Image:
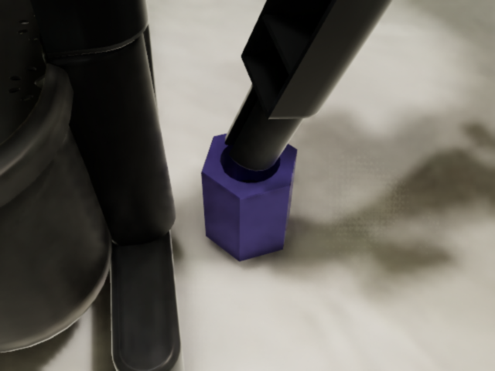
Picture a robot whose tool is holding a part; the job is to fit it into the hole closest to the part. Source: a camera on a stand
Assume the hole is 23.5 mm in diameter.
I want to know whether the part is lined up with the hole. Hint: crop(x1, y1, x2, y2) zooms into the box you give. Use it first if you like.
crop(120, 0, 360, 240)
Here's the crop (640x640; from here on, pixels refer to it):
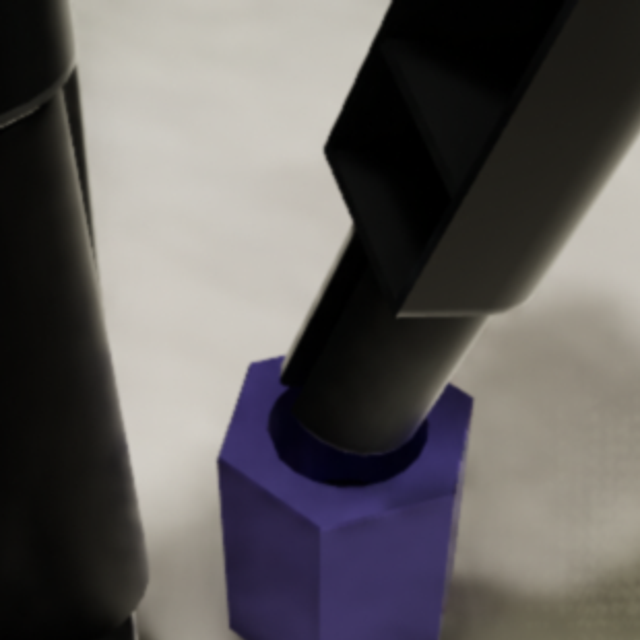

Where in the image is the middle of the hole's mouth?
[347, 426]

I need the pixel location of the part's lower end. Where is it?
[347, 399]

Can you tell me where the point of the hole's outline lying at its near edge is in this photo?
[346, 487]

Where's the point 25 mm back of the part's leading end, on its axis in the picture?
[416, 280]

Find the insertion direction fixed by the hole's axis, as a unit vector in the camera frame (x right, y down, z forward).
[-0.01, 0.64, 0.77]

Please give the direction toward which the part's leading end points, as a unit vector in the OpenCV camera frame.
[-0.36, 0.58, 0.73]

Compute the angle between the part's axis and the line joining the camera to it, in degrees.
46.2

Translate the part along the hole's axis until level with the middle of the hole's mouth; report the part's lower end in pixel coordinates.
[347, 422]

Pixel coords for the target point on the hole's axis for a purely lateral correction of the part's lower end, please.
[348, 402]

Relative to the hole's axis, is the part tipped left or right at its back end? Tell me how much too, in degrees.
20.1 deg right

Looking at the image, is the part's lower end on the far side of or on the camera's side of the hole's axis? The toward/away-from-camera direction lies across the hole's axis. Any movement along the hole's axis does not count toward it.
far side

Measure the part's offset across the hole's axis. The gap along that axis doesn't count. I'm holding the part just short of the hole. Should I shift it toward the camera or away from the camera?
I should shift it toward the camera.

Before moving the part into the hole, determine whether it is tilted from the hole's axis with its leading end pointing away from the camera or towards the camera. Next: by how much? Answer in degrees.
1.1 deg away

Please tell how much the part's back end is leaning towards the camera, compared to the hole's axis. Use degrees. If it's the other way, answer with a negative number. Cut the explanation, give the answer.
+1.1
